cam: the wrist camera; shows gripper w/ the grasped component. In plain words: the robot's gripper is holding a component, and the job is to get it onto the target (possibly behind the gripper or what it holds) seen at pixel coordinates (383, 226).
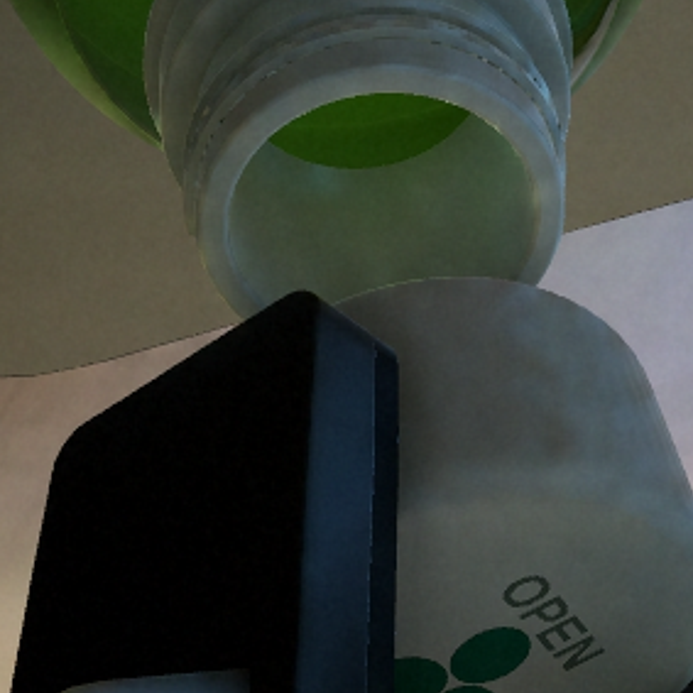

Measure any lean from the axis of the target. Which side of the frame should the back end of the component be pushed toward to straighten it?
Left
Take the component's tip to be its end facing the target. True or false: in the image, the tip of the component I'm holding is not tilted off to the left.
False
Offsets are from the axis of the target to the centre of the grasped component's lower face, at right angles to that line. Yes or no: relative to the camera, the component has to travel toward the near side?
Yes
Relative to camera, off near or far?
Far
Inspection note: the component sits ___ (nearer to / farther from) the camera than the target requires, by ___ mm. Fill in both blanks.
Farther from, 9.0 mm
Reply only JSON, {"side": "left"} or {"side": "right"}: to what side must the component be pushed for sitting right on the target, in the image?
{"side": "left"}
